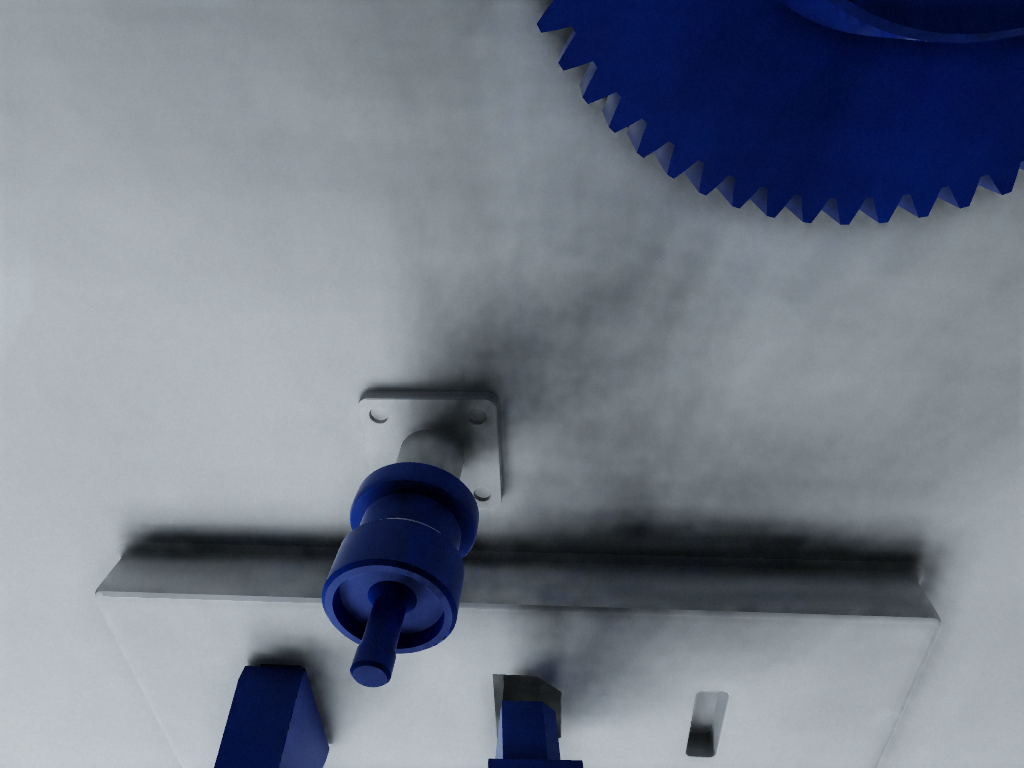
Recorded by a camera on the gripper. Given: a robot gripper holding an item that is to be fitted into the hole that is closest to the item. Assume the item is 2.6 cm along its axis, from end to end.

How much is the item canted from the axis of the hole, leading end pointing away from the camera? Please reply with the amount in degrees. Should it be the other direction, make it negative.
5

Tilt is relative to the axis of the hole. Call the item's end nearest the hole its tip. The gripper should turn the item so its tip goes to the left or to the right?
So the tip goes to the right.

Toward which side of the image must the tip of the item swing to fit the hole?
Right
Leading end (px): [524, 739]
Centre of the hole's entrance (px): [525, 713]
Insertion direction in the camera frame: [0.07, -0.50, 0.86]
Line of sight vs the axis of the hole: 58°
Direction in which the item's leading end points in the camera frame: [-0.03, -0.43, 0.90]
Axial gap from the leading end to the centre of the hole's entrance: 3.7 mm
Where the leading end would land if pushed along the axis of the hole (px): [525, 716]
